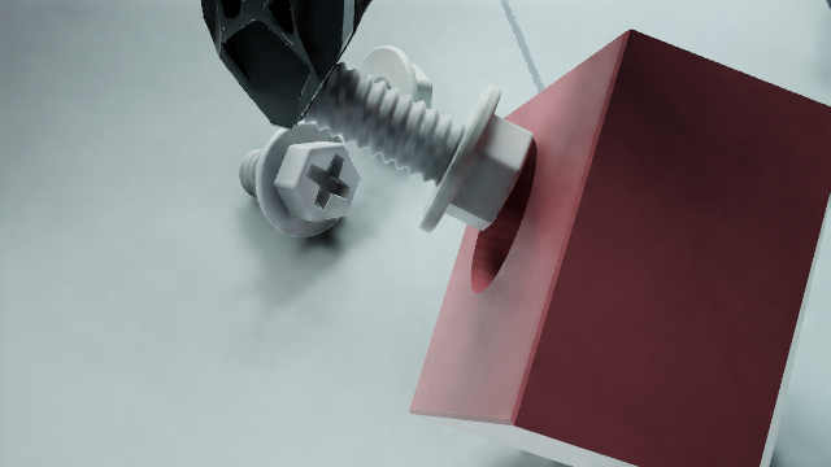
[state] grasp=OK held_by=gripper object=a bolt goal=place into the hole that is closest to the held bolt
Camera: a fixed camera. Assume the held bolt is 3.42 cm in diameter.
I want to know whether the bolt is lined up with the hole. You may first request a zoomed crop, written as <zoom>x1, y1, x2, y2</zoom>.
<zoom>190, 0, 630, 440</zoom>
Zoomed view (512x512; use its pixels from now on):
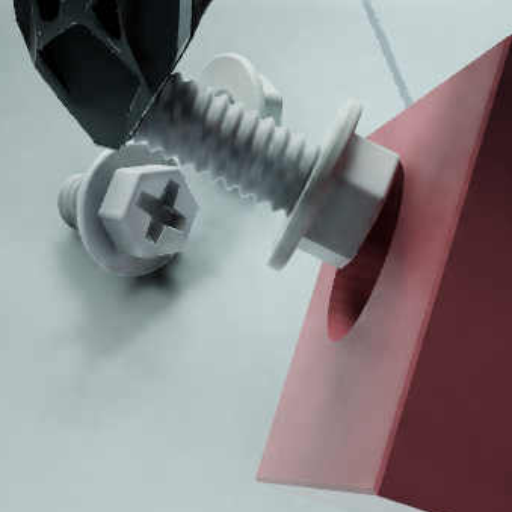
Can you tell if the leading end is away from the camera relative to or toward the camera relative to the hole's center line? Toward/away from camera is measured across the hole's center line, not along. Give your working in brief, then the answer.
Leading end at [373, 215], hole at [364, 250]
Gap along the axis ≈ 2.1 mm
Pushed straight in, it lands at [383, 218]
Its miss has a component of 7.6 px toward the camera
Scale that way ≈ 1.24 px/mm
Offset = 7.6 / 1.24 = 6.1 mm
So: Toward
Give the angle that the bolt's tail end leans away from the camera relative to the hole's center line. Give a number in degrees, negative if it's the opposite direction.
7
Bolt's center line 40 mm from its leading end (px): [175, 116]
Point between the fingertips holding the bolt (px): [131, 111]
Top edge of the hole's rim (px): [397, 159]
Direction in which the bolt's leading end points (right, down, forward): [0.90, 0.44, 0.04]
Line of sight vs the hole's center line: 77°
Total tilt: 10°
